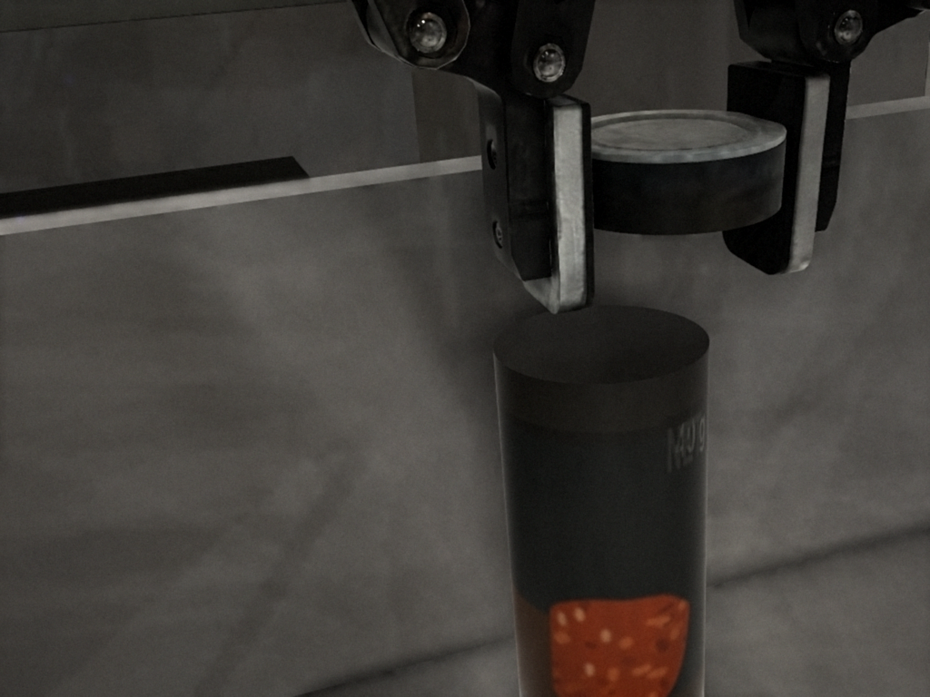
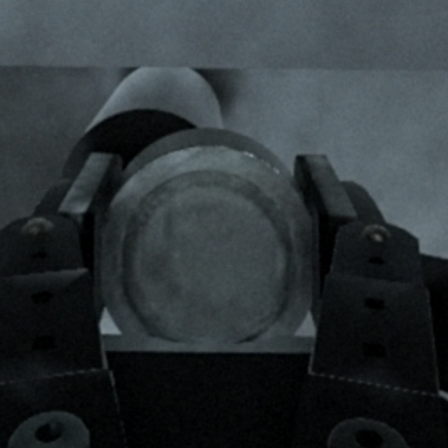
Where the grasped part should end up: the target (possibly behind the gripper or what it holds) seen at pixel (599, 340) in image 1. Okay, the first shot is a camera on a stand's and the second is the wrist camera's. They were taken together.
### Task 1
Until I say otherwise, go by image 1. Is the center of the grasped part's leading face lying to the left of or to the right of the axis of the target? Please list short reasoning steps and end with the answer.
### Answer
Leading end at (664, 201), target at (599, 340)
Gap along the axis ≈ 24.2 mm
Pushed straight on, it lands at (665, 325)
Its miss has a component of 65.9 px to the right
Scale that way ≈ 5.35 px/mm
Offset = 65.9 / 5.35 = 12.3 mm
Answer: right
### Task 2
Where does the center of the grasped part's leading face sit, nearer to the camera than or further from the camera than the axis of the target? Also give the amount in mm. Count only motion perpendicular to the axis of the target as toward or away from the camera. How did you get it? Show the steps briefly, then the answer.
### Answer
Image 1: leading end at (664, 201), target at (599, 340)
Image 2: leading end at (206, 231), target at (144, 196)
Let g be the gap along the axis, d the offset away from image 1's camera, and s the offset to the right in image 1
s ≈ 12.3 mm
In image 1 it looks 25.0 mm out along the axis: 0.93 g + 0.37 d - 0.01 s = 25.0
In image 2 it looks 3.1 mm out along the axis: 0.3 g - 0.93 d + 0.2 s = 3.1
Solving: g = 24.2 mm, d = 7.1 mm
Answer: further, 7.1 mm
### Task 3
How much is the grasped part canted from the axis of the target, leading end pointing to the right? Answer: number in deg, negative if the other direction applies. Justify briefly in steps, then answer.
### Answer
Leading end at (664, 201)
10 mm back along its center line: (666, 147)
If it were straight, that would be at (664, 146)
The difference has a component of 1.4 px to the right
At about 5.74 px/mm, that's 1.4 / 5.74 = 0.2 mm
Its tail end leans asin(0.2 / 10) = 1° that way, so its leading end points to the left
Answer: -1
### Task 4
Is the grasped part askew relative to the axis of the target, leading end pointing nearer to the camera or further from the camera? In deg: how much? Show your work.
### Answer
If it were straight, the grasped part would be seen about 77° from end-on
It's seen about 74° from end-on
Its tail end leans 77 - 74 = 3° nearer to the camera, so its leading end points further from the camera
Answer: further, 3 degrees
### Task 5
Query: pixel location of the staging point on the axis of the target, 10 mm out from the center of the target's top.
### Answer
(597, 289)
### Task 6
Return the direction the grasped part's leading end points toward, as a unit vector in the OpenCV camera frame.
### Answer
[0.06, 0.91, 0.41]
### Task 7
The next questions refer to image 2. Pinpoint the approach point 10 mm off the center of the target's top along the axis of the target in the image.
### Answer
(141, 211)
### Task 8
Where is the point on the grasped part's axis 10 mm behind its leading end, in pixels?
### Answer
(207, 253)
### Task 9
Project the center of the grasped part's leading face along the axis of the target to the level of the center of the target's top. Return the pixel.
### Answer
(205, 193)
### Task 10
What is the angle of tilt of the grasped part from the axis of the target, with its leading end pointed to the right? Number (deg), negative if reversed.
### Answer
-1
